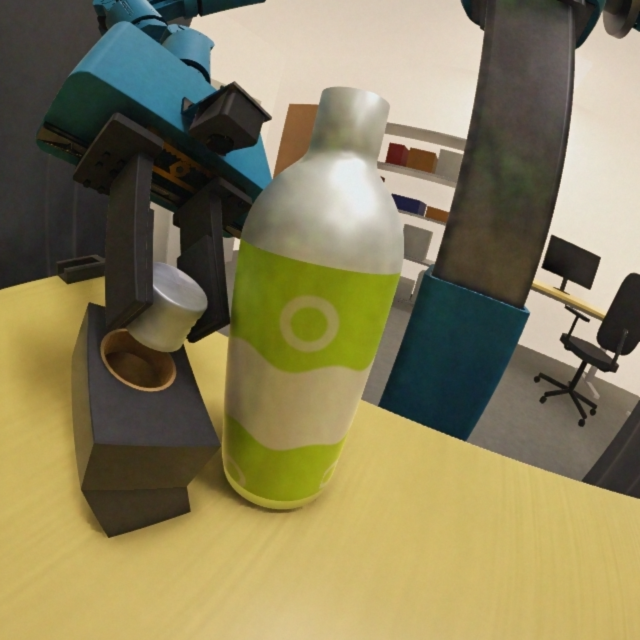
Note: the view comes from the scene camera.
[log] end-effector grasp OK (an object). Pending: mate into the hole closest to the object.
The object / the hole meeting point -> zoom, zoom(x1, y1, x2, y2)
zoom(30, 220, 220, 410)
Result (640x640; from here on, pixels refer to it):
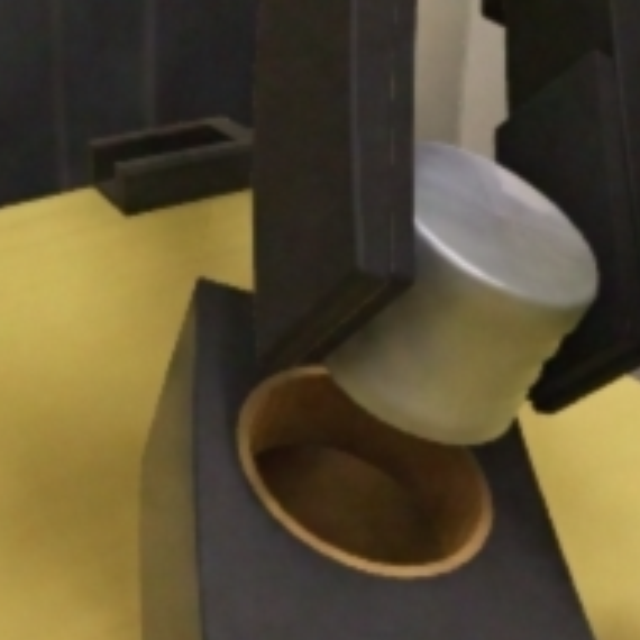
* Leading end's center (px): x=408, y=363
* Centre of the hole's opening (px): x=368, y=464
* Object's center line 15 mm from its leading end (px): x=466, y=265
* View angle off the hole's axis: 50°
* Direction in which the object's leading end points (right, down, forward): [-0.64, 0.74, 0.21]
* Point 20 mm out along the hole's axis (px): x=426, y=346
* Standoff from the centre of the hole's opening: 15.8 mm
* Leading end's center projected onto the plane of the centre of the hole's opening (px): x=364, y=454
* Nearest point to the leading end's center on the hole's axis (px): x=413, y=372
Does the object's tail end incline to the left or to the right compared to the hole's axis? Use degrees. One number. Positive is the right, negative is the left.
3
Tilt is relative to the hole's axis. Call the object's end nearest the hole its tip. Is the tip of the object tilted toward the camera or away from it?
toward
